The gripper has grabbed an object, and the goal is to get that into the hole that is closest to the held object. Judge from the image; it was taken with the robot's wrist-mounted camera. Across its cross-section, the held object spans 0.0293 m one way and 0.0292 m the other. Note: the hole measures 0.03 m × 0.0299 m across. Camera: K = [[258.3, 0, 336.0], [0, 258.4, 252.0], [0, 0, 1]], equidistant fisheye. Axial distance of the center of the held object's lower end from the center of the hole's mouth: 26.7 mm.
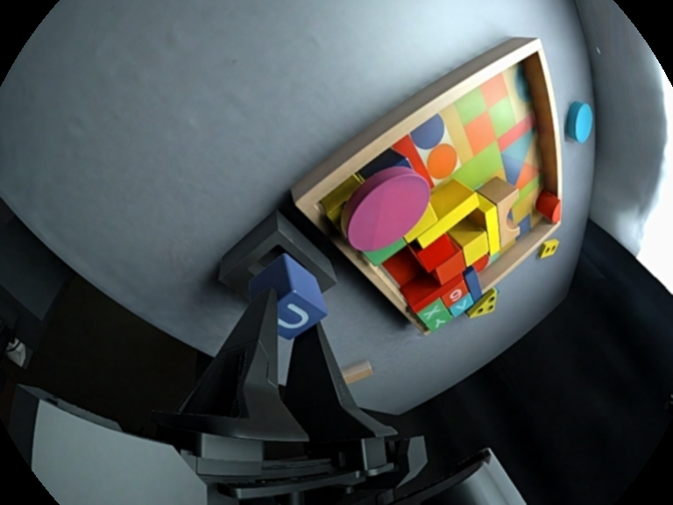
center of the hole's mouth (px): [277, 268]
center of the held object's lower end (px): [282, 279]
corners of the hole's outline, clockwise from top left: [246, 269], [278, 243], [307, 268], [276, 290]
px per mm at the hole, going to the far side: 1.1
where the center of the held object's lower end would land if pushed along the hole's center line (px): [279, 253]
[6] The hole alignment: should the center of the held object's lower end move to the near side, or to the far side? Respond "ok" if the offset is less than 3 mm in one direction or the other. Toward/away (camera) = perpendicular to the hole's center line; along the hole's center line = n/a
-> far side
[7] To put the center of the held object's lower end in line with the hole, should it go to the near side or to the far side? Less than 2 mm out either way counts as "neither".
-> far side
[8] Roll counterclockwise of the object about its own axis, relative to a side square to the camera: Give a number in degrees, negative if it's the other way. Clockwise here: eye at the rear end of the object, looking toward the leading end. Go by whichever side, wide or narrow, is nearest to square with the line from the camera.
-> +34
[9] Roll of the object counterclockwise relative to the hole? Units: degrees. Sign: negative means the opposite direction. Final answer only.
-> 0
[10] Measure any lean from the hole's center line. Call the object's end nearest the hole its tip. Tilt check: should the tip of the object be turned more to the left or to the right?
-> right
